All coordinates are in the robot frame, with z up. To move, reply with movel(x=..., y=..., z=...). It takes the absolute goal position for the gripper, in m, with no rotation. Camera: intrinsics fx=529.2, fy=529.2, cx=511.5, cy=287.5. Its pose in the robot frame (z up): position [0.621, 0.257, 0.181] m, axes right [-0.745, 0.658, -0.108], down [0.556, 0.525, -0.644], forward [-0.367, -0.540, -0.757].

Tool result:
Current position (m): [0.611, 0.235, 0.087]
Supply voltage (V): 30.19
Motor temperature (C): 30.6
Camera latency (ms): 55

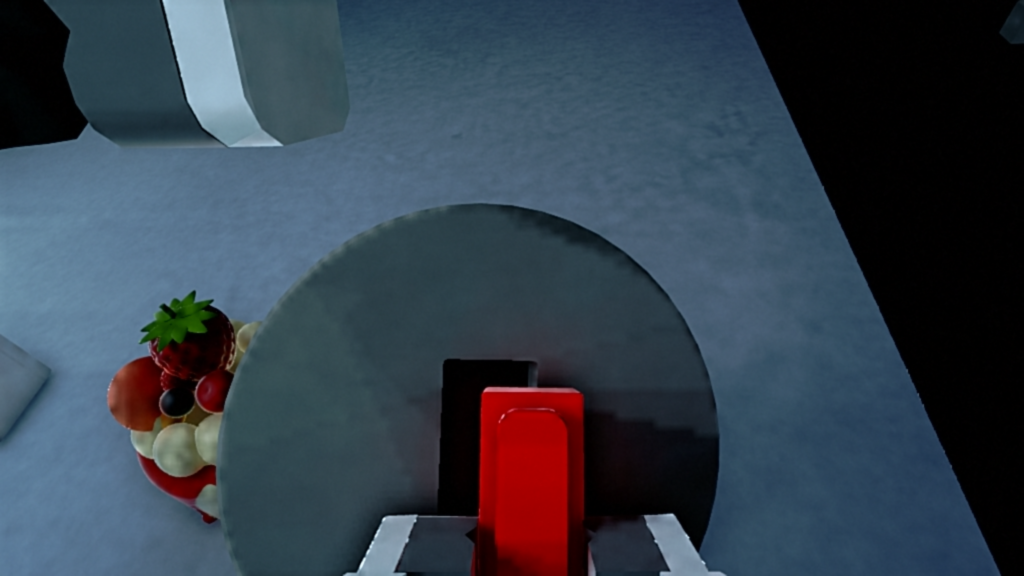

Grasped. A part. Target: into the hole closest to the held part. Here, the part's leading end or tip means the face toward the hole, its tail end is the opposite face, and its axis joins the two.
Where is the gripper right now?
[0.611, 0.235, 0.087]
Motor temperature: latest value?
30.6 C
